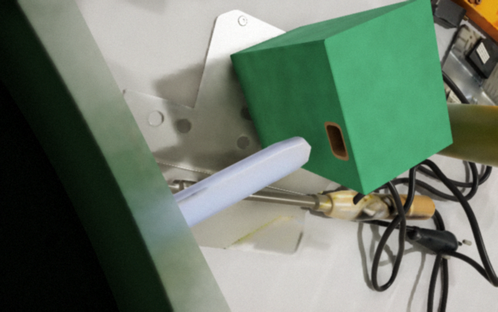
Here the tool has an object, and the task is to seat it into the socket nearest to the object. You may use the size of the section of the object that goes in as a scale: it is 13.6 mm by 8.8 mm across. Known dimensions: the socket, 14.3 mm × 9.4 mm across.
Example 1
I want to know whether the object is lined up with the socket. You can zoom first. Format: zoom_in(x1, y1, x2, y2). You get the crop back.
zoom_in(170, 20, 380, 230)
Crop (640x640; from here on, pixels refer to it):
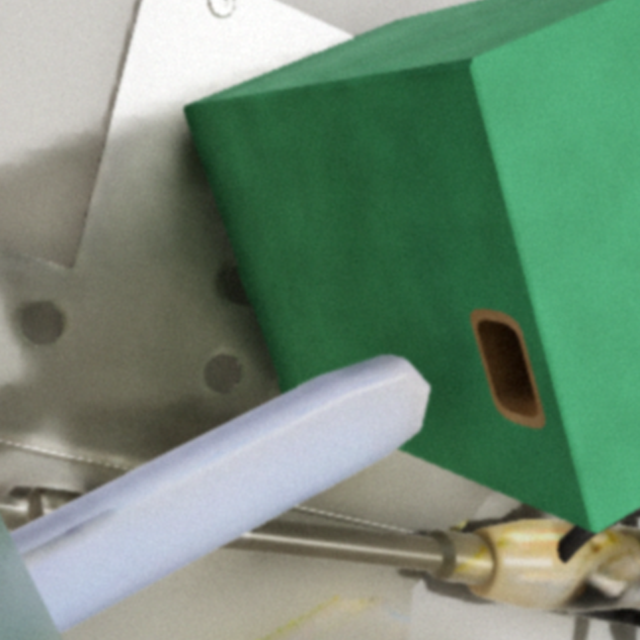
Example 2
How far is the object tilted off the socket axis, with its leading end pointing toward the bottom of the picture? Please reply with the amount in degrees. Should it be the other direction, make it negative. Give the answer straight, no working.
-1
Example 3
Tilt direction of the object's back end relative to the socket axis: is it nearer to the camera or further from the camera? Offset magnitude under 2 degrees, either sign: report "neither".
neither
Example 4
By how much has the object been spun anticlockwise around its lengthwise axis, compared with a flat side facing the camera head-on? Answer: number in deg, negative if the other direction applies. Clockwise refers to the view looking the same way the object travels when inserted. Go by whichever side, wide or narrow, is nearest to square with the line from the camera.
-22
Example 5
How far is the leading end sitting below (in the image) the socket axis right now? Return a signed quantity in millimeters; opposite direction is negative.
-4.5
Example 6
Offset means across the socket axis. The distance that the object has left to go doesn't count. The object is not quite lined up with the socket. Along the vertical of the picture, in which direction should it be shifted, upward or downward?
Downward
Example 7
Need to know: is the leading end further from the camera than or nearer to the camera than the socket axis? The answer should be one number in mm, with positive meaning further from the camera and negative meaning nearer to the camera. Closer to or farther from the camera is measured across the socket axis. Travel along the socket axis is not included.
8.3
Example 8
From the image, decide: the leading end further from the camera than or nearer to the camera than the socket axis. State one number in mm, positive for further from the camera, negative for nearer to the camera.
8.3
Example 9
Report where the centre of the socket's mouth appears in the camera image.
[507, 368]
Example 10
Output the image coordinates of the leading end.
[418, 377]
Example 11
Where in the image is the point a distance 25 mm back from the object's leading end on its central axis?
[269, 457]
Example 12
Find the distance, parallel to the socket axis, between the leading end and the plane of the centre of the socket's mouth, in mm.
8.4 mm
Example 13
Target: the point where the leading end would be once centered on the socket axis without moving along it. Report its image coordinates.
[458, 394]
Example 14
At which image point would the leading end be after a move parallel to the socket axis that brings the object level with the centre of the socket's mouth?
[466, 353]
